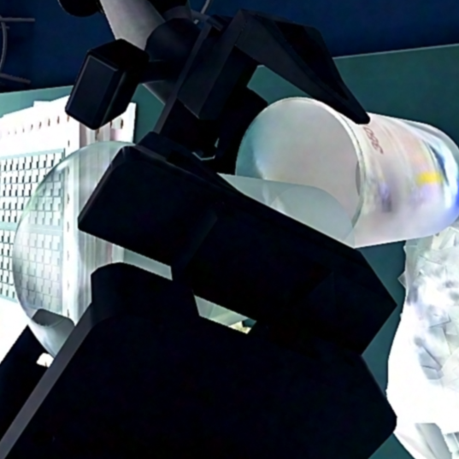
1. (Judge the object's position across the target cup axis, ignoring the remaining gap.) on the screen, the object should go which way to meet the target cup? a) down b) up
b

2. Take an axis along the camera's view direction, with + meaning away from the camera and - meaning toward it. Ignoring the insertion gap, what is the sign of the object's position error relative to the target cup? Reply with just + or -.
-

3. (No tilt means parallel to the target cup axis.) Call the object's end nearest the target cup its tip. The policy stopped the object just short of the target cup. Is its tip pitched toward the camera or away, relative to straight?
Its tip is pitched away from the camera.

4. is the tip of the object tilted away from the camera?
yes
